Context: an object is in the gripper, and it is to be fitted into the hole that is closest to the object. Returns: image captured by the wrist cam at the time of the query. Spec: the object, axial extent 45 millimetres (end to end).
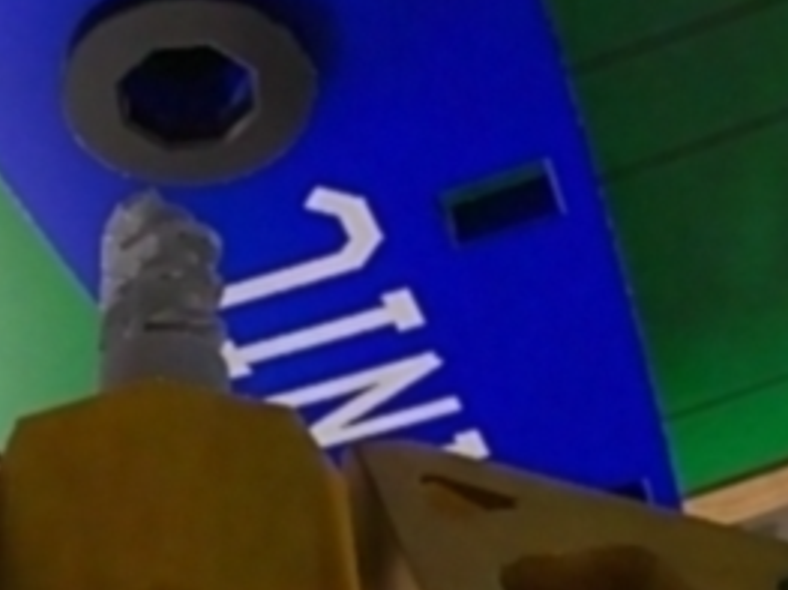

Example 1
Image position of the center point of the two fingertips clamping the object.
(169, 499)

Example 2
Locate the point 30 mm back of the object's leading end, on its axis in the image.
(163, 505)

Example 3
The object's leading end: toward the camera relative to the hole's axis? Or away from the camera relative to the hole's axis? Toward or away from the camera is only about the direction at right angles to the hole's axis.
away

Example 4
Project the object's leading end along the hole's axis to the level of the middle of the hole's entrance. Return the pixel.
(160, 124)

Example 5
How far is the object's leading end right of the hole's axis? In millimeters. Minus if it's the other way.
-3

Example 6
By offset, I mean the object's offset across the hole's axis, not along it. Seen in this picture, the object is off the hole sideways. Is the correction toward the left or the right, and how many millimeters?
Toward the right, 3 mm

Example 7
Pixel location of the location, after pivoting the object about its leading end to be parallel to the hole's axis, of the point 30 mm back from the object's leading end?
(162, 525)

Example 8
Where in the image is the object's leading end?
(161, 225)

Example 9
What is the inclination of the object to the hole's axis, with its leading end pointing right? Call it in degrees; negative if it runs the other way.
0

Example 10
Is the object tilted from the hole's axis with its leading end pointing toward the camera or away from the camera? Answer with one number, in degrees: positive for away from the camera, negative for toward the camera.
5

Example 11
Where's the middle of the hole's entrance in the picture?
(188, 99)

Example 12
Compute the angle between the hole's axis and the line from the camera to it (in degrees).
42°

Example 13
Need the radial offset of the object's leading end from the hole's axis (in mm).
4 mm
